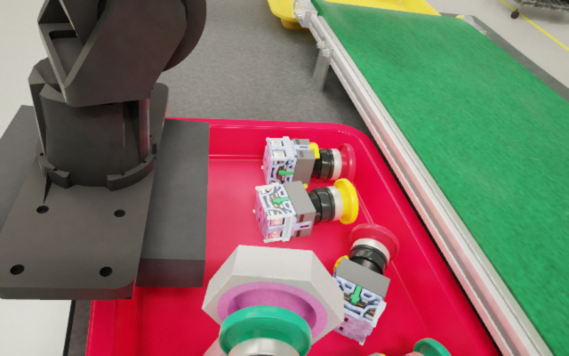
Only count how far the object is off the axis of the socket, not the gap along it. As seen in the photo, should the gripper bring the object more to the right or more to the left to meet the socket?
It should bring it more to the right.
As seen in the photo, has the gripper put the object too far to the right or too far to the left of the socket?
It has put it too far to the left.
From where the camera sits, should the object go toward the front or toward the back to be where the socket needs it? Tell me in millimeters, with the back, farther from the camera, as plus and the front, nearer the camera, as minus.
+7.8 mm
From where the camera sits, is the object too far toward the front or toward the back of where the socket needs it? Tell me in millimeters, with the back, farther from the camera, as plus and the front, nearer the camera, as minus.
-7.8 mm
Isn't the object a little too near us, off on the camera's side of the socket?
Yes
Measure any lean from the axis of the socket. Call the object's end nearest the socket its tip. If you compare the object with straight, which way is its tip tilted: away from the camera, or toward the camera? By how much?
Away from the camera, 2 degrees
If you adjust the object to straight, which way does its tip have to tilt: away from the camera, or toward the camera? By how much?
Toward the camera, 2 degrees
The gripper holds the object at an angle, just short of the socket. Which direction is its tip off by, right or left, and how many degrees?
Left, 4 degrees
